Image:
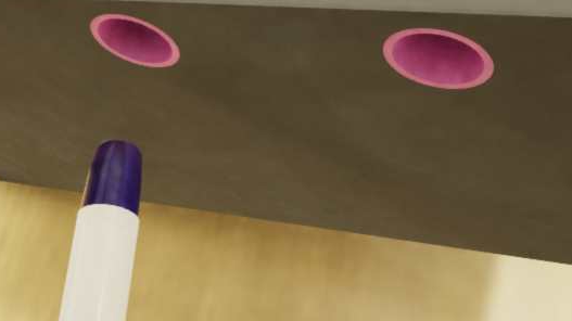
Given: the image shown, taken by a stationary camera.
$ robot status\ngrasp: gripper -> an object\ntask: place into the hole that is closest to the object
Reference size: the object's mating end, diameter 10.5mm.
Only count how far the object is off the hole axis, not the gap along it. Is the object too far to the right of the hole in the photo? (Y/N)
Y

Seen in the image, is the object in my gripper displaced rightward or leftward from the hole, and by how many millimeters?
Rightward, 4.4 mm

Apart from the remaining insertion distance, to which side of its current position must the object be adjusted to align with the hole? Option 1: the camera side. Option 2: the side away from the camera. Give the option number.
1

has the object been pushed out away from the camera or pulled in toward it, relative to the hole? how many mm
pushed out away from the camera, 2.6 mm

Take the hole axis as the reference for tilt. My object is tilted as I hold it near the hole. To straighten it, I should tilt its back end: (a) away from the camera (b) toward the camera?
a

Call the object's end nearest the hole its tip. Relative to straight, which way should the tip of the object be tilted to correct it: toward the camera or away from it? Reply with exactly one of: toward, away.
toward

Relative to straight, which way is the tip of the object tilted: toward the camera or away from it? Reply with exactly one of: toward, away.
away

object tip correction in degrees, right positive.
10.4
